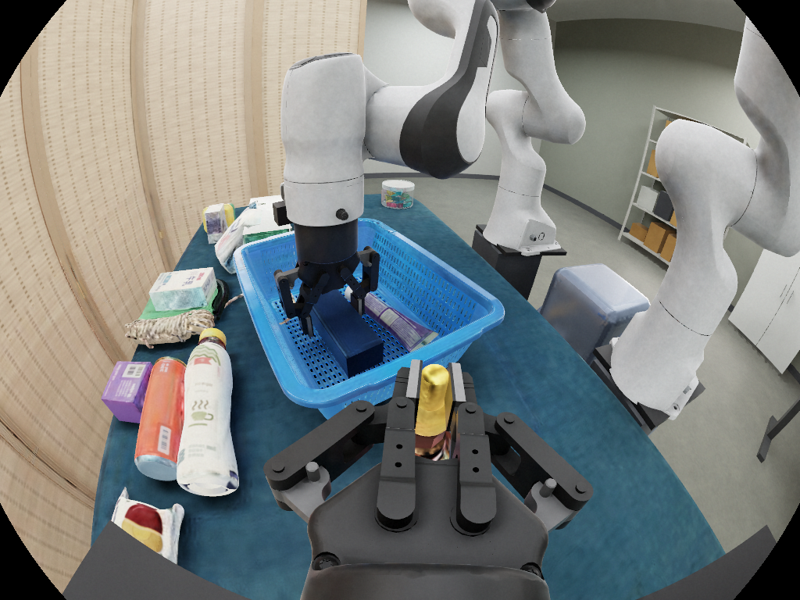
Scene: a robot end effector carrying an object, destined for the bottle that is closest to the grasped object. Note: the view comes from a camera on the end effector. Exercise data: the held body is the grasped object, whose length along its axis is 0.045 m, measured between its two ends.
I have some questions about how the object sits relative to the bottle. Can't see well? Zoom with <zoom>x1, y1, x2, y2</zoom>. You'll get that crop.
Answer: <zoom>370, 340, 480, 450</zoom>
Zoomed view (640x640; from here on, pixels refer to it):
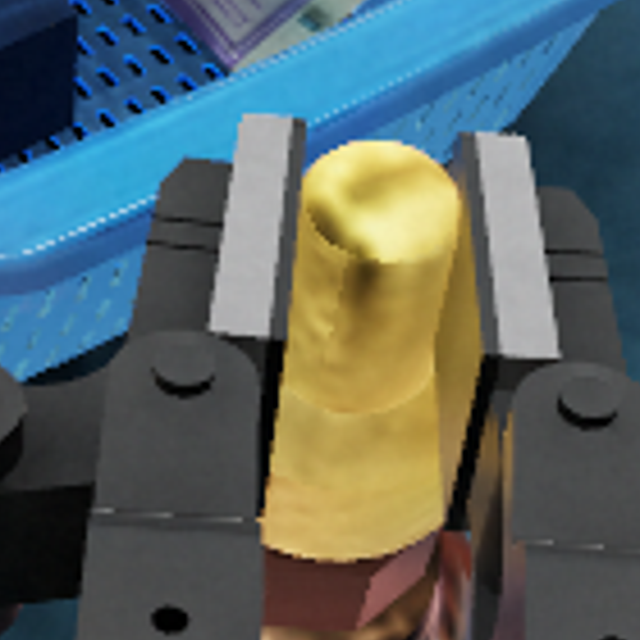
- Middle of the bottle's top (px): (322, 470)
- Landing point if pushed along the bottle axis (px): (328, 442)

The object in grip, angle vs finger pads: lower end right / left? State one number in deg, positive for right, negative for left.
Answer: -0.6
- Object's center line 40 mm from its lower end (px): (375, 229)

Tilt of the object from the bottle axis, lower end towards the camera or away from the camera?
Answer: Away
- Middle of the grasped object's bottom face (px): (330, 431)

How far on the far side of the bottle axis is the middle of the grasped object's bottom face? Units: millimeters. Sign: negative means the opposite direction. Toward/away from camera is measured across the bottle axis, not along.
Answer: 4.1
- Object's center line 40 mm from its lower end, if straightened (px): (380, 215)
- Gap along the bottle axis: 2.3 mm
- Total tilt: 2.8°
